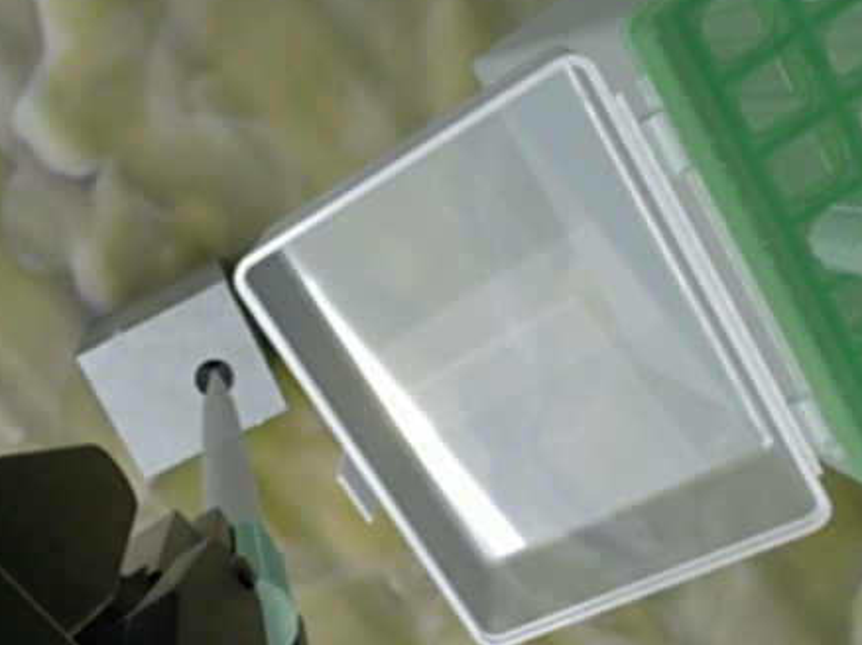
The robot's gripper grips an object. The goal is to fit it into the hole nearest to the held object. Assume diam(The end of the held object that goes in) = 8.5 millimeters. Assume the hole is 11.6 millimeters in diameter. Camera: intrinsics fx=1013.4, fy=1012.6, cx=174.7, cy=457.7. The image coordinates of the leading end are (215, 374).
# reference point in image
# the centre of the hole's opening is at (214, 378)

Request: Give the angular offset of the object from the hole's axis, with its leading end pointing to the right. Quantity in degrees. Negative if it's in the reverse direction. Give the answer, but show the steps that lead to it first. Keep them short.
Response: Leading end at (215, 374)
50 mm back along its center line: (221, 424)
If it were straight, that would be at (223, 421)
The difference has a component of 2.4 px to the left
At about 4.2 px/mm, that's 2.4 / 4.2 = 0.6 mm
Its rear end leans asin(0.6 / 50) = 1° that way, so its leading end points to the right
Final answer: 1

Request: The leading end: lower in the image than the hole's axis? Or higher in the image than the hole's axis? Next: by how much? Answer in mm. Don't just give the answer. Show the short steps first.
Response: Leading end at (215, 374), hole at (214, 378)
Gap along the axis ≈ 6.0 mm
Pushed straight in, it lands at (214, 369)
Its miss has a component of 9.2 px toward the top of the picture
Scale that way ≈ 3.36 px/mm
Offset = 9.2 / 3.36 = 2.7 mm
Final answer: Higher, 2.7 mm

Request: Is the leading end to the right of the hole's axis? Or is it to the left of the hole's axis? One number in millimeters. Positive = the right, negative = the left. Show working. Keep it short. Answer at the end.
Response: Leading end at (215, 374), hole at (214, 378)
Gap along the axis ≈ 6.0 mm
Pushed straight in, it lands at (214, 369)
Its miss has a component of 0.5 px to the left
Scale that way ≈ 3.44 px/mm
Offset = 0.5 / 3.44 = 0.1 mm
Final answer: -0.1

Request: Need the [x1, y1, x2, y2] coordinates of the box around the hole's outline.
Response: [194, 359, 234, 397]

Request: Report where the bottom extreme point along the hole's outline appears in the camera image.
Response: (214, 398)

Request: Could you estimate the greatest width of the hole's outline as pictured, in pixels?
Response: 40 px

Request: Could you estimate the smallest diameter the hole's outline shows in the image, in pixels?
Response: 39 px

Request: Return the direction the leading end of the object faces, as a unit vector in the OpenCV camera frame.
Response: [0.01, -0.32, 0.95]

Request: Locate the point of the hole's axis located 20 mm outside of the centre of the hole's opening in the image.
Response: (217, 395)
